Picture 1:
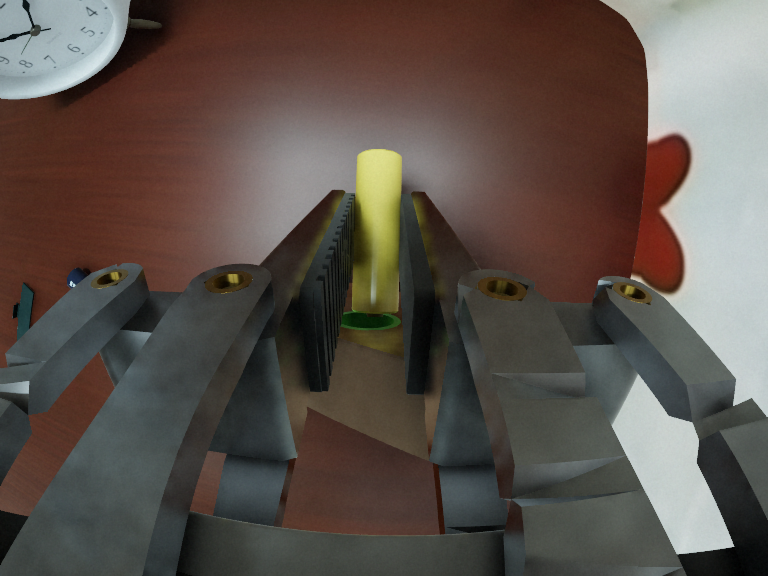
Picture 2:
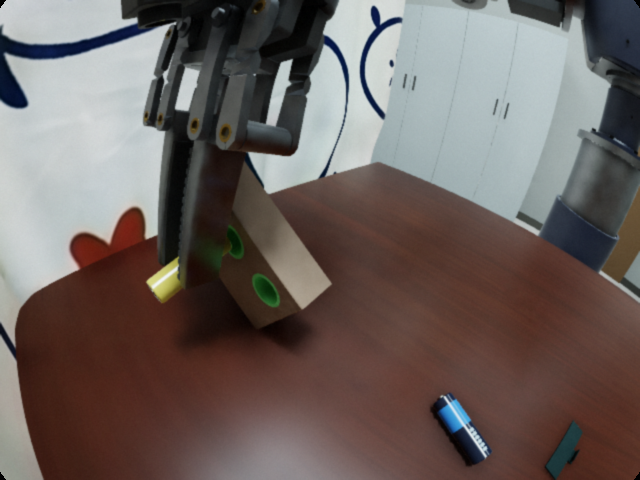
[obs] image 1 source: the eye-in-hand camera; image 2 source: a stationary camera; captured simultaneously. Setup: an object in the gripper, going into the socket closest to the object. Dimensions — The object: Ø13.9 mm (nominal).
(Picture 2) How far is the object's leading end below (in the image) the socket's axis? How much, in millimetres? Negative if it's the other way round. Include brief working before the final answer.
Leading end at (226, 237), socket at (231, 241)
Gap along the axis ≈ 1.7 mm
Pushed straight in, it lands at (228, 236)
Its miss has a component of 5.9 px up in the image
Scale that way ≈ 1.8 px/mm
Offset = 5.9 / 1.8 = 3.3 mm
Final answer: -3.3
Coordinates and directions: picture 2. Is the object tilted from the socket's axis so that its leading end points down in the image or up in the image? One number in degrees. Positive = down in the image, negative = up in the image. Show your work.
Leading end at (226, 237)
50 mm back along its center line: (153, 293)
If it were straight, that would be at (146, 279)
The difference has a component of 15.5 px down in the image
At about 2.07 px/mm, that's 15.5 / 2.07 = 7.5 mm
Its back end leans asin(7.5 / 50) = 9° that way, so its leading end points up in the image
Final answer: -9
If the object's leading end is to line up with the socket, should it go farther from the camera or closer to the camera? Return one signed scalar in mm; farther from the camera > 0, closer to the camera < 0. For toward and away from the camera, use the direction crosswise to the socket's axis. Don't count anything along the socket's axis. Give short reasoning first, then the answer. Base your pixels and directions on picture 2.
Picture 2: leading end at (226, 237), socket at (231, 241)
Picture 1: leading end at (374, 316), socket at (365, 319)
Let g be the gap along the axis, d the offset away from picture 2's camera, and s the offset downward in picture 2
s ≈ -3.3 mm
In picture 2 it looks 1.9 mm out along the axis: 0.88 g + 0.47 d + 0.01 s = 1.9
In picture 1 it looks 2.7 mm across the axis (right is positive): 0.79 d - 0.61 s = 2.7
Solving: g = 1.7 mm, d = 0.9 mm
Final answer: -0.9
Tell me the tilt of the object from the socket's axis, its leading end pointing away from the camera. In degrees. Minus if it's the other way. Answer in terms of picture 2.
-6
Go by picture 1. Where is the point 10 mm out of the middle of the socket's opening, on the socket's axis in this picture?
(367, 287)
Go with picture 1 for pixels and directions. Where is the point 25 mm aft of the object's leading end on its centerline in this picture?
(377, 233)
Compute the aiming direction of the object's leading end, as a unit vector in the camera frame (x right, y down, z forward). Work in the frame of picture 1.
[-0.03, 1.00, 0.01]
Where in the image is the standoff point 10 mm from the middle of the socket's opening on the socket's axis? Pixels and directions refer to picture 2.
(217, 249)
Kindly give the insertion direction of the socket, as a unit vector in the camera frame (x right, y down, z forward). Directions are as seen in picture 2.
[0.60, -0.40, 0.70]
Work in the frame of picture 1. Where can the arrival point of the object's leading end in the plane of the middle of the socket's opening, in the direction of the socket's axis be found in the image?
(374, 321)
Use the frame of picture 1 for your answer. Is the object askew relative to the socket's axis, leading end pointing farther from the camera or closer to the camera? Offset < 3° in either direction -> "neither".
Closer
